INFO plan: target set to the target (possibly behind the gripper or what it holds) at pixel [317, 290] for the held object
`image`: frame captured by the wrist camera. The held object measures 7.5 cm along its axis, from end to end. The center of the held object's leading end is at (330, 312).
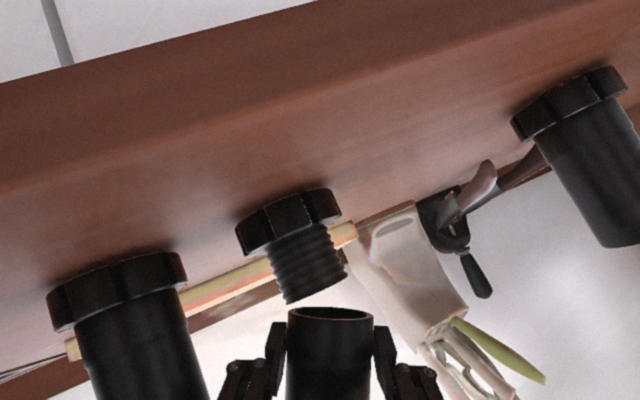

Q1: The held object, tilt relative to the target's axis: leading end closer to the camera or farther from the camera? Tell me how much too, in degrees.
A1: Closer, 2 degrees
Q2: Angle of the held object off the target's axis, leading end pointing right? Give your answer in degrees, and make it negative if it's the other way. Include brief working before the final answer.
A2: Leading end at (330, 312)
30 mm back along its center line: (328, 375)
If it were straight, that would be at (355, 370)
The difference has a component of 27.5 px left
At about 2.05 px/mm, that's 27.5 / 2.05 = 13.4 mm
Its back end leans asin(13.4 / 30) = 27° that way, so its leading end points right
Final answer: 27
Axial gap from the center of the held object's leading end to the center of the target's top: 12.6 mm
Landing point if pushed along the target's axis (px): (320, 289)
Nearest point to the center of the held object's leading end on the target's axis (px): (327, 314)
